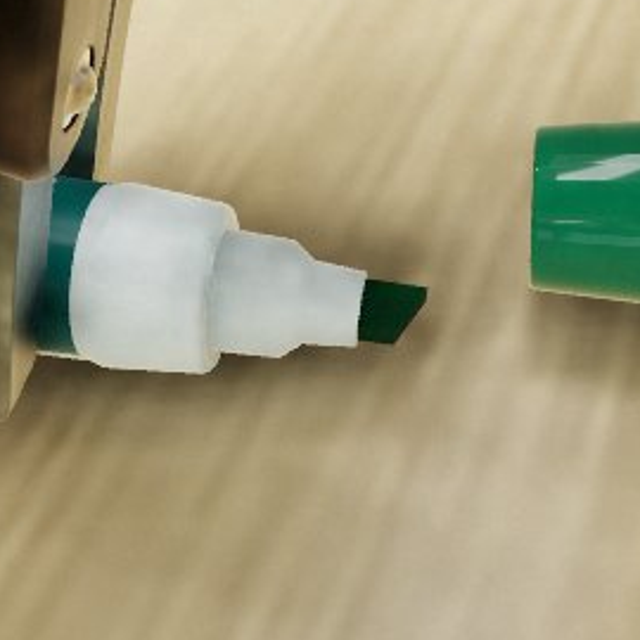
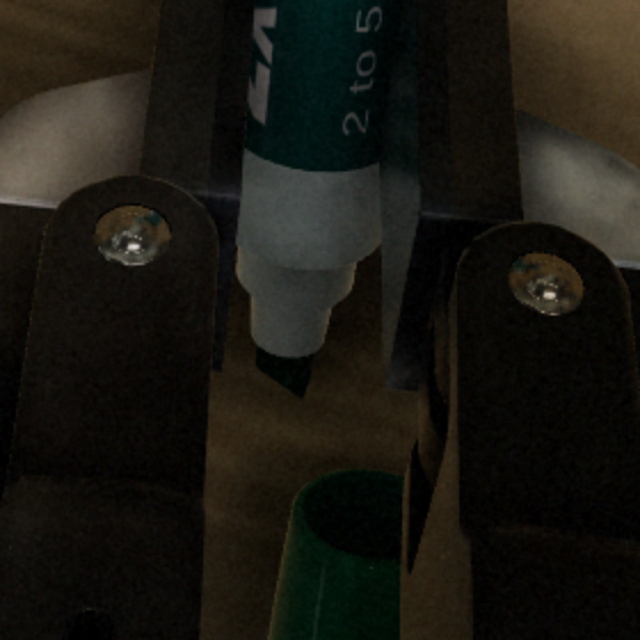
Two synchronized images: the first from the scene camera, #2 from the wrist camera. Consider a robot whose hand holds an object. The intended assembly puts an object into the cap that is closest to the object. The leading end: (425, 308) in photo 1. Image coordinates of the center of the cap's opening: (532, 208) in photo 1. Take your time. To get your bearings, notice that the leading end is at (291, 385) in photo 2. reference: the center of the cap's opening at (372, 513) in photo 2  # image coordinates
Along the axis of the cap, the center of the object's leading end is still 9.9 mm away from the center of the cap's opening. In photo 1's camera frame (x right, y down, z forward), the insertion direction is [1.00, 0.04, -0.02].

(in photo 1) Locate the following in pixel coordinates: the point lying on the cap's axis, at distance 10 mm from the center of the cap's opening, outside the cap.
(428, 204)

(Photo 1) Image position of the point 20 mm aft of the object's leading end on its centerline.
(214, 278)

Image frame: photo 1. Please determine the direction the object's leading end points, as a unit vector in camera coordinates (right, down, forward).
[0.99, 0.14, 0.09]

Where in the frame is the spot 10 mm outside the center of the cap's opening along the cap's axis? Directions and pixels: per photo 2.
(382, 421)

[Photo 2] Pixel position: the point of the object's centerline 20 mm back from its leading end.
(312, 214)

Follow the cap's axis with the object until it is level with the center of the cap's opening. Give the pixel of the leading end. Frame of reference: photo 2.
(283, 473)

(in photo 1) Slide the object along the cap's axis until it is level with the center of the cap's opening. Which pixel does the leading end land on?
(528, 312)

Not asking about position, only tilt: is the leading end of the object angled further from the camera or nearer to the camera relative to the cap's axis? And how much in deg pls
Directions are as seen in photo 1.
6° further

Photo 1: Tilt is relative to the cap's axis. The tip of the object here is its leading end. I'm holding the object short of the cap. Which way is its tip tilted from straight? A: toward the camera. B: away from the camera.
B

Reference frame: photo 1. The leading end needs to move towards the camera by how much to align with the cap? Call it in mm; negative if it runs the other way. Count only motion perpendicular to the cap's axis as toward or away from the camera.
-1.4

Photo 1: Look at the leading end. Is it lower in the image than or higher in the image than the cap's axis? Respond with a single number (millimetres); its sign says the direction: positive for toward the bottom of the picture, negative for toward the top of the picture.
10.0

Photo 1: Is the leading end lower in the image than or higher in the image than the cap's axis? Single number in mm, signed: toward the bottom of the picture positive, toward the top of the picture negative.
10.0

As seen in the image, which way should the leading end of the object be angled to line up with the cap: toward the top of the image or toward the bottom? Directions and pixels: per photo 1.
top

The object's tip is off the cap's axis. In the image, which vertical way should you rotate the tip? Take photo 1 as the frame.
Up

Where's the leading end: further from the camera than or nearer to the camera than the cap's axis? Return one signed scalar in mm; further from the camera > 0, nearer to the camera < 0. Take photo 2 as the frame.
4.7

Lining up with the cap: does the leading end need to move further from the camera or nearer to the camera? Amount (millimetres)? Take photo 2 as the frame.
4.7 mm nearer
